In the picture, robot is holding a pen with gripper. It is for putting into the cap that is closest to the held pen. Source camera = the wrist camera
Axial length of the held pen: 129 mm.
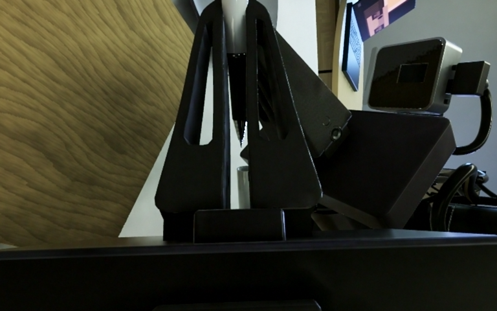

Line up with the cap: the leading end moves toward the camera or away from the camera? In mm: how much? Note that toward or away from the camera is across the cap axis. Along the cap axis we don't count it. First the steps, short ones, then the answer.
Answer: Leading end at (241, 147), cap at (246, 168)
Gap along the axis ≈ 12.2 mm
Pushed straight in, it lands at (242, 174)
Its miss has a component of 6.1 px toward the camera
Scale that way ≈ 0.73 px/mm
Offset = 6.1 / 0.73 = 8.4 mm
Answer: away, 8.4 mm

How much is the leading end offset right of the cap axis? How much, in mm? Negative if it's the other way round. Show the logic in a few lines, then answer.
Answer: Leading end at (241, 147), cap at (246, 168)
Gap along the axis ≈ 12.2 mm
Pushed straight in, it lands at (242, 174)
Its miss has a component of 4.1 px left
Scale that way ≈ 2.22 px/mm
Offset = 4.1 / 2.22 = 1.8 mm
Answer: -1.8

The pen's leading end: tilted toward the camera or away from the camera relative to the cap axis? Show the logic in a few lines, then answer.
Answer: If it were straight, the pen would be seen about 76° from end-on
It's seen about 67° from end-on
Its rear end leans 76 - 67 = 9° toward the camera, so its leading end points away from the camera
Answer: away

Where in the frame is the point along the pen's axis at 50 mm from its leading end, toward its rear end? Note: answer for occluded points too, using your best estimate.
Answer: (235, 13)

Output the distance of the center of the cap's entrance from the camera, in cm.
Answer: 12.3 cm

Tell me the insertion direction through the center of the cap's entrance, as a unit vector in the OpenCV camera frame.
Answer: [0.04, 0.96, 0.27]

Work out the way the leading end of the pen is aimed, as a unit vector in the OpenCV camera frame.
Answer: [0.03, 0.91, 0.42]

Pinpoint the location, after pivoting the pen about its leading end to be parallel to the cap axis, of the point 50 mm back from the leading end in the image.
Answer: (235, 16)
